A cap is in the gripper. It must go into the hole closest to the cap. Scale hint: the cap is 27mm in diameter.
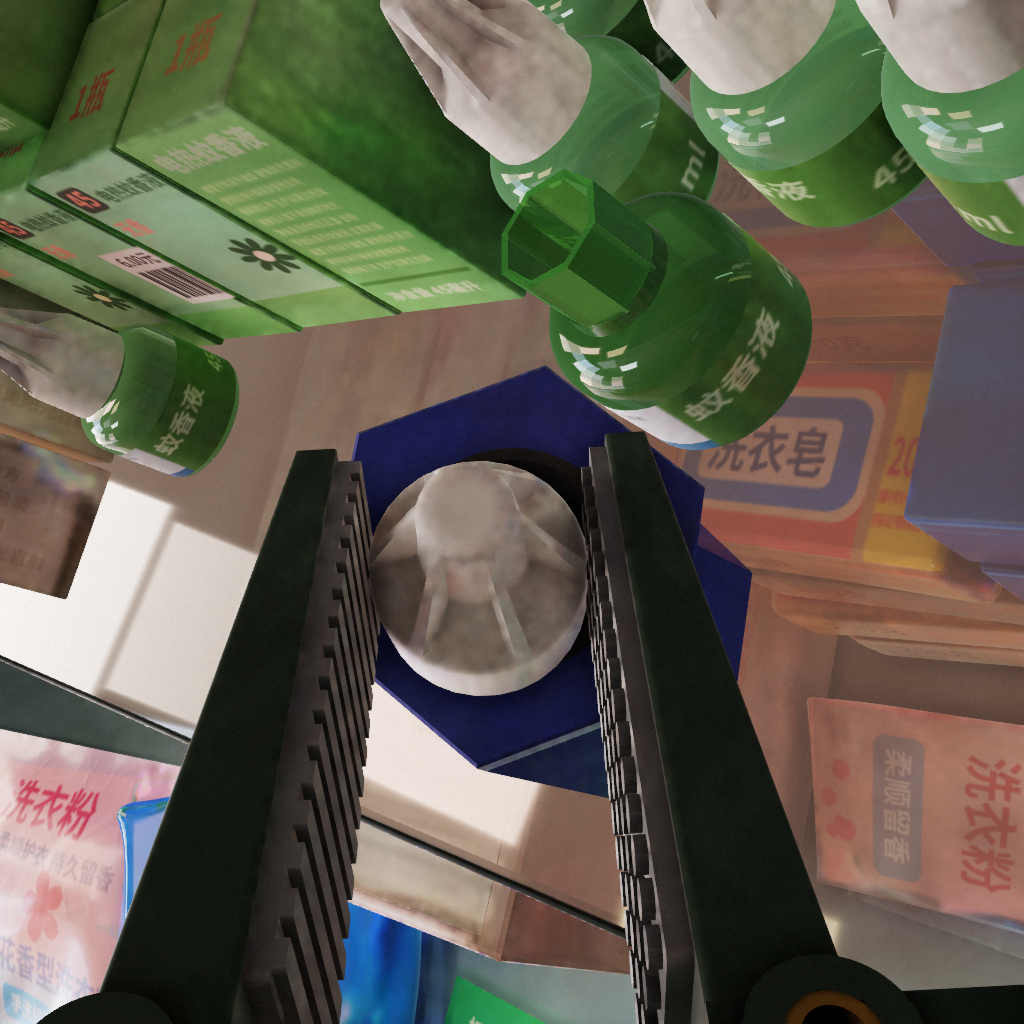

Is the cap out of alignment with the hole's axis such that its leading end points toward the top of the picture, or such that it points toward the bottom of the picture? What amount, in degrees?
Down, 3°
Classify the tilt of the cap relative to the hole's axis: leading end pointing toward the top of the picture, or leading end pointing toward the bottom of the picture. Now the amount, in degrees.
Down, 3°
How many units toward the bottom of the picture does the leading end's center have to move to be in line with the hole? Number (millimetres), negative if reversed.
-5.9
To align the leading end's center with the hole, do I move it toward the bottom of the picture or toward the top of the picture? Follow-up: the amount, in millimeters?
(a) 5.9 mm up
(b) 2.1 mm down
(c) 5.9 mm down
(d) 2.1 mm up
a
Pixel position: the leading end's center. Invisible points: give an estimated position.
(483, 593)
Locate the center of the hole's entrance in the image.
(512, 557)
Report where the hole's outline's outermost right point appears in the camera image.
(614, 557)
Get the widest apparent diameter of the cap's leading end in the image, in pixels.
206 px
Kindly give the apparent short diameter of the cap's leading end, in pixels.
199 px
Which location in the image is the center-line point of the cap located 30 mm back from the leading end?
(470, 533)
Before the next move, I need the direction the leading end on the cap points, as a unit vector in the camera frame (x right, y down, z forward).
[0.02, 0.28, 0.96]
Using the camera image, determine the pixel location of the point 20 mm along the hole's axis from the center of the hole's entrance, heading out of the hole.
(509, 525)
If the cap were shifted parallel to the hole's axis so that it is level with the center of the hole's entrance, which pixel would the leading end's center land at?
(485, 600)
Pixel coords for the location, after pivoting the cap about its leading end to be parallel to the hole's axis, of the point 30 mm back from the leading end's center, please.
(472, 546)
